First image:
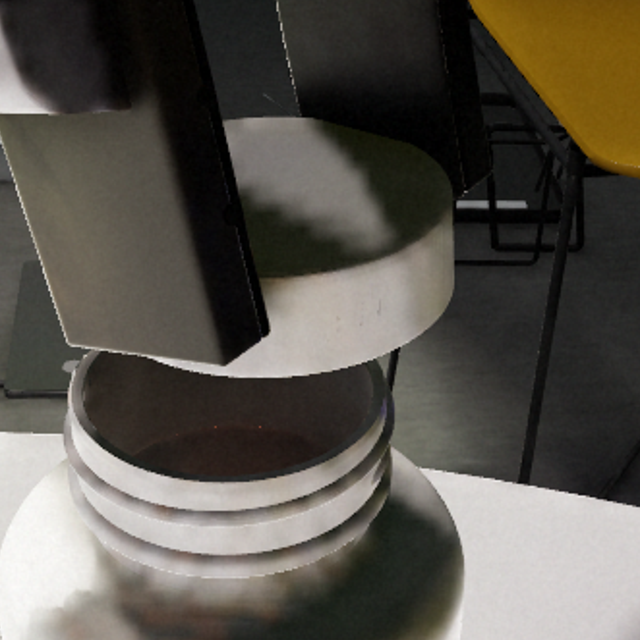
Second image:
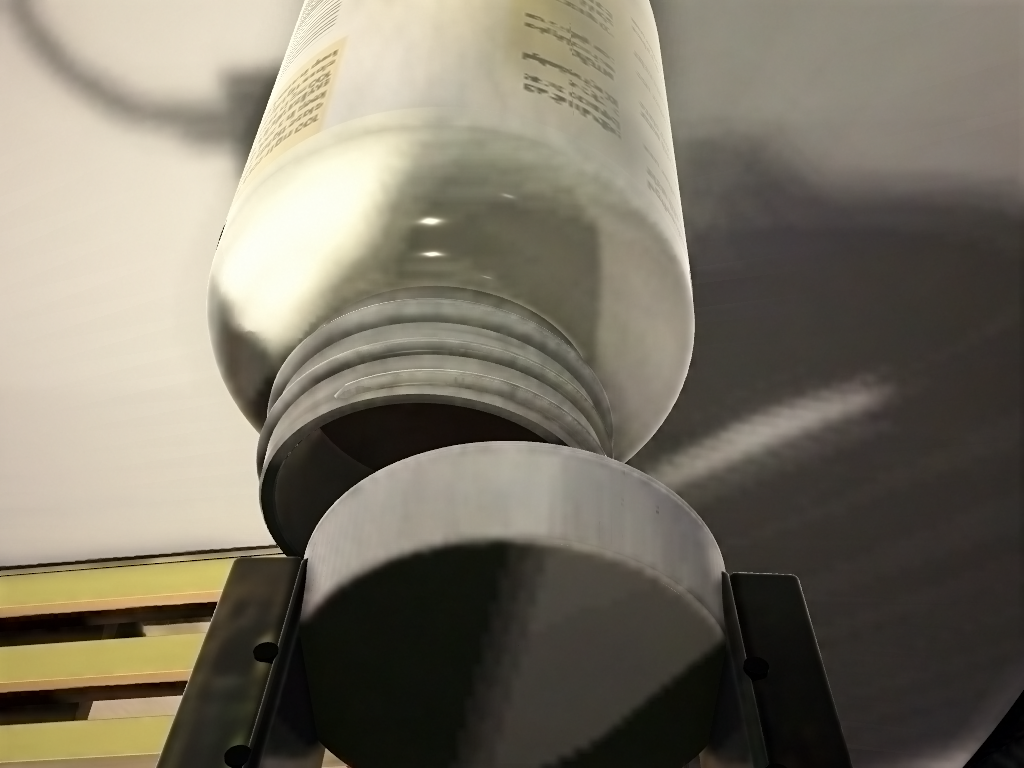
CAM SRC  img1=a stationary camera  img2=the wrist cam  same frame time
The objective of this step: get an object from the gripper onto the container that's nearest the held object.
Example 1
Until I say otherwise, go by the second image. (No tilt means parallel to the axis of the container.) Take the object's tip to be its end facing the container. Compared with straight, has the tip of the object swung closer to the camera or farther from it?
farther
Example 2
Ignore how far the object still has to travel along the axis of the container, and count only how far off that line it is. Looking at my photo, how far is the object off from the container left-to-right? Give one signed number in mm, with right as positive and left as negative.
+8.5 mm
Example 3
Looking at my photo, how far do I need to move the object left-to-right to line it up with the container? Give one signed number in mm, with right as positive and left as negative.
-8.5 mm
